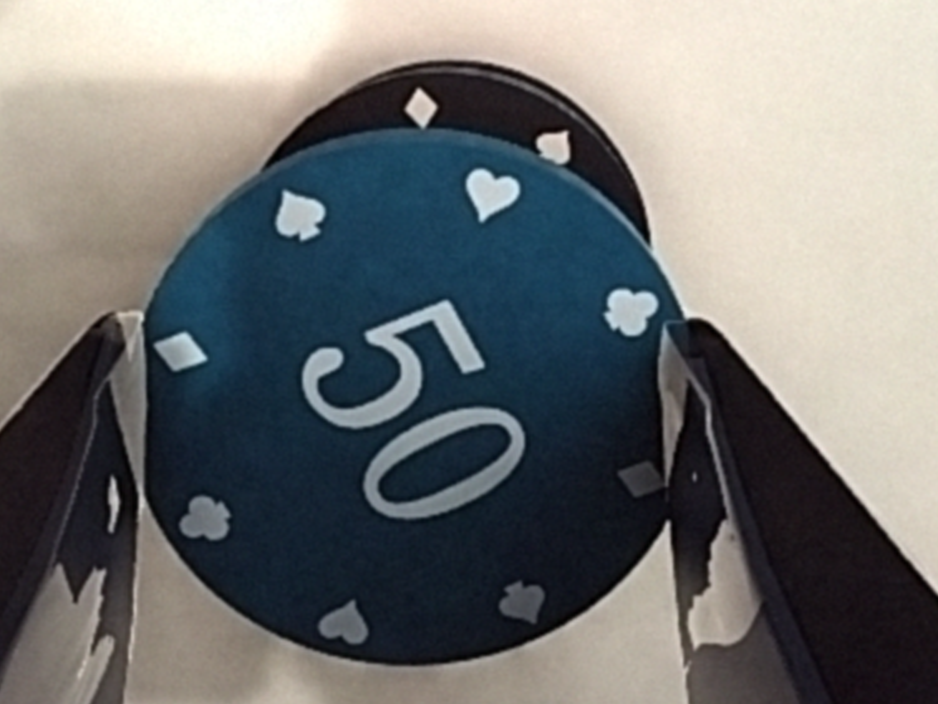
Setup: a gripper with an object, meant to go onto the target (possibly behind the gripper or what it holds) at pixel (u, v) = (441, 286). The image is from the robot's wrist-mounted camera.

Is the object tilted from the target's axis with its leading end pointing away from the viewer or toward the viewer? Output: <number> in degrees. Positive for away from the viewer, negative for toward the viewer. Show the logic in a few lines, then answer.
If it were straight, the object would be seen about 25° from end-on
It's seen about 31° from end-on
Its rear end leans 31 - 25 = 6° away from the viewer, so its leading end points toward the viewer
Final answer: -6
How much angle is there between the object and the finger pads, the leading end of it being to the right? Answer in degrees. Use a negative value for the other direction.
0
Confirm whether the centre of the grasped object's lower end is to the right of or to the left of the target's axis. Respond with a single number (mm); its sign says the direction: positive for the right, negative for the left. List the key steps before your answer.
Leading end at (415, 391), target at (441, 286)
Gap along the axis ≈ 20.5 mm
Pushed straight on, it lands at (423, 287)
Its miss has a component of 18.2 px to the left
Scale that way ≈ 11.14 px/mm
Offset = 18.2 / 11.14 = 1.6 mm
Final answer: -1.6
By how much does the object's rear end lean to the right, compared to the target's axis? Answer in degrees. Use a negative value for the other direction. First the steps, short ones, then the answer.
Leading end at (415, 391)
10 mm back along its center line: (413, 483)
If it were straight, that would be at (410, 467)
The difference has a component of 4.1 px to the right
At about 16.59 px/mm, that's 4.1 / 16.59 = 0.2 mm
Its rear end leans asin(0.2 / 10) = 1° that way, so its leading end points to the left
Final answer: 1
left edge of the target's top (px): (225, 276)
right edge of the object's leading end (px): (688, 399)
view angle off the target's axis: 20°
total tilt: 6°
